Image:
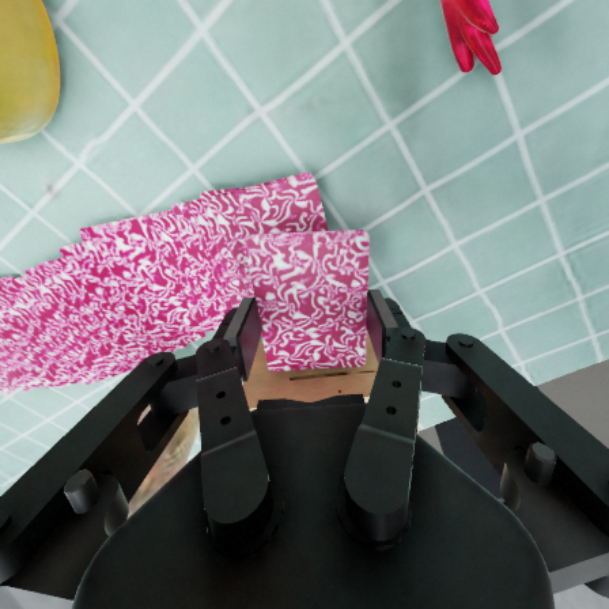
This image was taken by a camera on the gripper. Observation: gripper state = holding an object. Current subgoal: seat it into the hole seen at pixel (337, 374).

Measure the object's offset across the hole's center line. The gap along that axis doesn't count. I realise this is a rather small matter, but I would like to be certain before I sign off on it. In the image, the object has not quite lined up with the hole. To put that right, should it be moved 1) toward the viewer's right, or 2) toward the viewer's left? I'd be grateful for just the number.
1
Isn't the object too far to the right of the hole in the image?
No
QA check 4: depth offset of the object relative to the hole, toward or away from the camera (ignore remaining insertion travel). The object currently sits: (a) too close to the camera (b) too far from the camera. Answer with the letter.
b
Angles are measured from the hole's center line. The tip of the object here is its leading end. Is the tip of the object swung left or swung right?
It's swung left.
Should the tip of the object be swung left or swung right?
It should be swung right.
